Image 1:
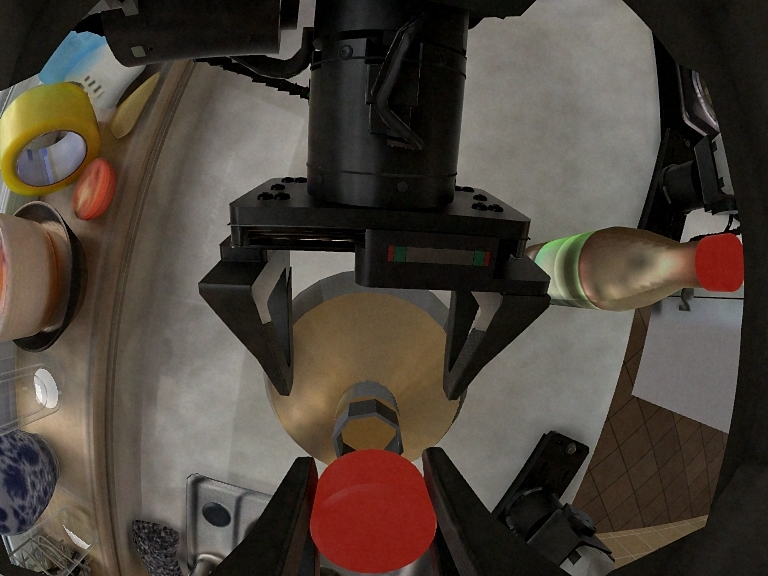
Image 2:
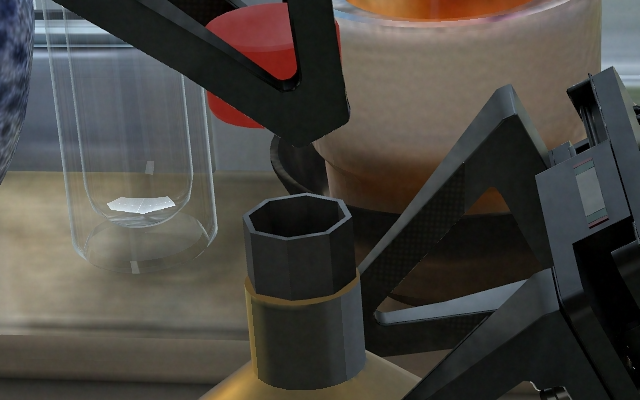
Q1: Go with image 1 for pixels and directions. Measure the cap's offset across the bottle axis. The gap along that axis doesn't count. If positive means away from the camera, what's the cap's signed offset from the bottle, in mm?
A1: +3 mm
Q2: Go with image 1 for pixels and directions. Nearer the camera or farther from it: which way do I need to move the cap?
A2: Nearer the camera.
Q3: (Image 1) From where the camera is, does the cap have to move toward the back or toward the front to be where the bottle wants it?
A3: front
